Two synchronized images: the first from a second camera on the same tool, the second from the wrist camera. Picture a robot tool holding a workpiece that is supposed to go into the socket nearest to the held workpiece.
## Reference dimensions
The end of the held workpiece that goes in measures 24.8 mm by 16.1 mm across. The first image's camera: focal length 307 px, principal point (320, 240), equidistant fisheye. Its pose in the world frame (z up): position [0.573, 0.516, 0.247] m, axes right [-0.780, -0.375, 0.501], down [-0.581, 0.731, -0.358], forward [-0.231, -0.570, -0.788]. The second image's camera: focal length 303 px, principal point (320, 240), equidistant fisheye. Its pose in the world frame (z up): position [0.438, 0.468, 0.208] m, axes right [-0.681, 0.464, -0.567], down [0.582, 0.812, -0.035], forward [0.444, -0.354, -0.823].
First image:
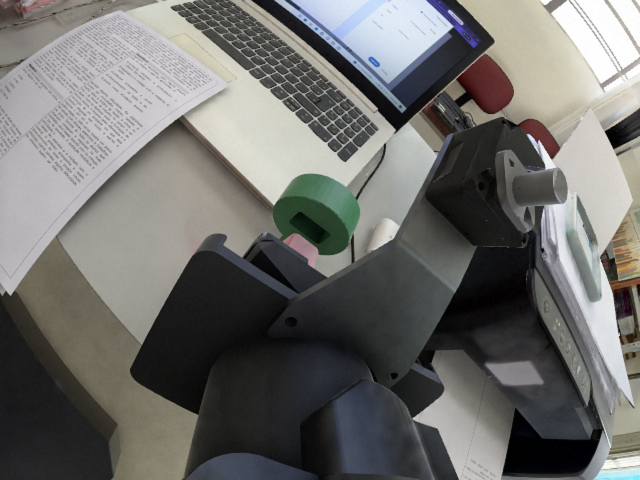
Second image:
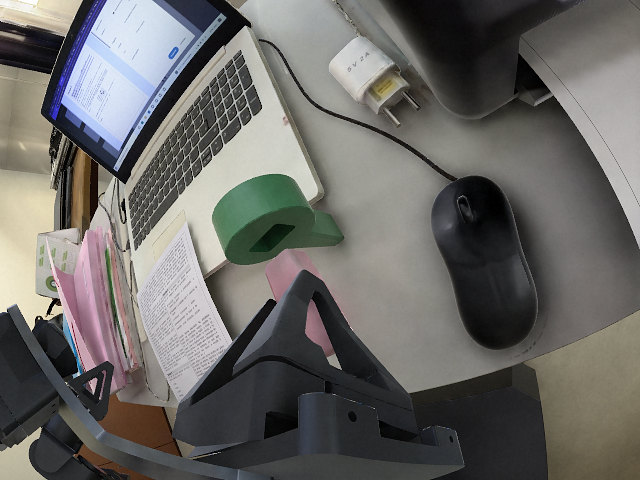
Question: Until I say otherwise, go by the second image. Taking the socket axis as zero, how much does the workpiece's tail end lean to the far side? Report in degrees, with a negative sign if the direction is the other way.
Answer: -5

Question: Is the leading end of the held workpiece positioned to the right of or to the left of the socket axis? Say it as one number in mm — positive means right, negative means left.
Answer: 0.6

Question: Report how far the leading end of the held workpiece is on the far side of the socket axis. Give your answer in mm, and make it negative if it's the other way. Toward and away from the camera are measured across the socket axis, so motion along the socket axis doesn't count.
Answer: 0.0

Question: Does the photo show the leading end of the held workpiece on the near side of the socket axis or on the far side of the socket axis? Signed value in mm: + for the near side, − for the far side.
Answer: 0.0
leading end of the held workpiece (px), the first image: (301, 243)
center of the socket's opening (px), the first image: (309, 228)
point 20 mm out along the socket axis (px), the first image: (297, 250)
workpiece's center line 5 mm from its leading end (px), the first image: (299, 249)
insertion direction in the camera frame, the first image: [0.38, -0.73, 0.57]
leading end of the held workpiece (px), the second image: (282, 258)
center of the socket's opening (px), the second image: (272, 238)
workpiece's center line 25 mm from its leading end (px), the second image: (302, 295)
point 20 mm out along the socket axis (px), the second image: (286, 267)
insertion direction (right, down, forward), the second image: [-0.46, -0.81, 0.35]
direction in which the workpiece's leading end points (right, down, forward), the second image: [-0.46, -0.78, 0.42]
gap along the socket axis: 13.8 mm
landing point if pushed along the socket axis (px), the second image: (272, 238)
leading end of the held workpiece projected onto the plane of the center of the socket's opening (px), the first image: (309, 229)
